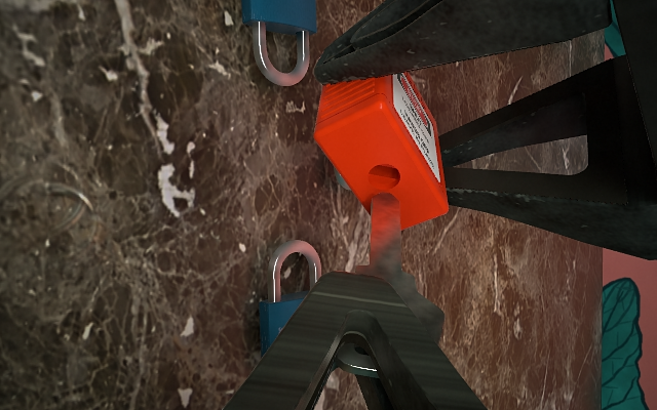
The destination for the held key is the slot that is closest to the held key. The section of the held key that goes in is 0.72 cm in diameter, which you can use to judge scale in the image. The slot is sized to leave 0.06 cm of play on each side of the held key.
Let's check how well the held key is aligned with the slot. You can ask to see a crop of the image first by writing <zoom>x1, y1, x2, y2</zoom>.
<zoom>320, 140, 490, 310</zoom>
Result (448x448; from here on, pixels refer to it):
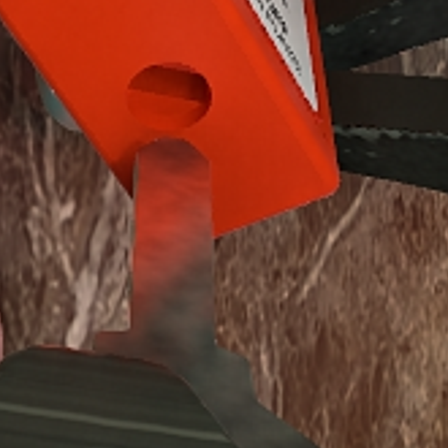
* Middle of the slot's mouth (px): [168, 97]
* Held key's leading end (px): [173, 145]
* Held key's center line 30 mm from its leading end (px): [170, 356]
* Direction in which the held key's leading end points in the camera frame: [0.09, -0.58, 0.81]
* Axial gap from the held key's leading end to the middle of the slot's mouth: 2 mm
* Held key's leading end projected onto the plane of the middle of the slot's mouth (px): [172, 135]
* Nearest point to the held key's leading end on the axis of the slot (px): [168, 107]
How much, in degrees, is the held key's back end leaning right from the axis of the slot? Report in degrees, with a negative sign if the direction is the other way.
-0.6
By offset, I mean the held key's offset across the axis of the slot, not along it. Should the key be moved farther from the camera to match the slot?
No
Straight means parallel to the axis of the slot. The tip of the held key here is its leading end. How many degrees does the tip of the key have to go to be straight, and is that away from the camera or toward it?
4.8°, toward the camera
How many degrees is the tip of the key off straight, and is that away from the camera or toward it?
4.8°, away from the camera
